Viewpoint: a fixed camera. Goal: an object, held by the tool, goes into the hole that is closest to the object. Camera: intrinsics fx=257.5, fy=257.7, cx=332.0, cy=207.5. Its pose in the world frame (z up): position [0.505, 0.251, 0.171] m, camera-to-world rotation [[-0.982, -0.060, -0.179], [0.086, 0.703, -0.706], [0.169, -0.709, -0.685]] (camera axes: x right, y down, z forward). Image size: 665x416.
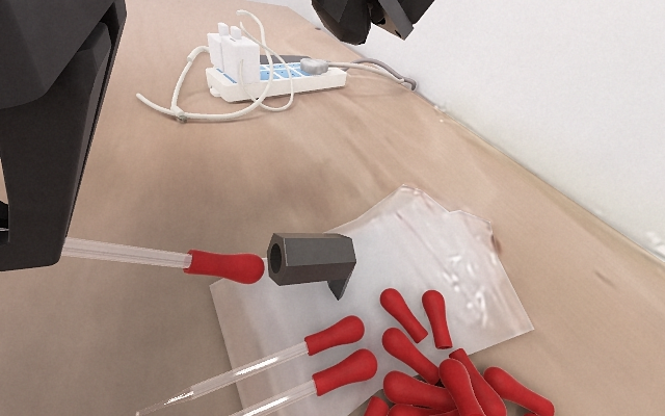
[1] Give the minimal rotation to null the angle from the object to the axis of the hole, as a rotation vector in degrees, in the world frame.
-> [-5, 17, -1]

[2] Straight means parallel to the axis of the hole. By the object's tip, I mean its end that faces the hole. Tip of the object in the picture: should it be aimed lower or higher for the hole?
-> higher

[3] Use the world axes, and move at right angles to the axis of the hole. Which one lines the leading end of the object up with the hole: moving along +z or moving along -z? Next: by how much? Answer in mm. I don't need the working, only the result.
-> +z, 6 mm

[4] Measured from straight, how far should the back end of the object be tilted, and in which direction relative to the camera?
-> 15.2°, away from the camera

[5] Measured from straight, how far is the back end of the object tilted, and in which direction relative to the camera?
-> 15.2°, toward the camera

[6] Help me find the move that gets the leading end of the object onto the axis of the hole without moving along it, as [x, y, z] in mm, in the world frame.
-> [-0.8, -3.2, 5.8]
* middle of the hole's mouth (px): [275, 258]
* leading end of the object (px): [261, 270]
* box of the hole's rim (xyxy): [270, 243, 281, 273]
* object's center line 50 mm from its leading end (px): [155, 257]
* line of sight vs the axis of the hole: 68.2°
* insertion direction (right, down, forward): [0.83, 0.07, 0.56]
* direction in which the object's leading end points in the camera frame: [0.65, 0.27, 0.71]
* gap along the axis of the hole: 6 mm
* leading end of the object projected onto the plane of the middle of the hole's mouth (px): [273, 269]
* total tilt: 17.8°
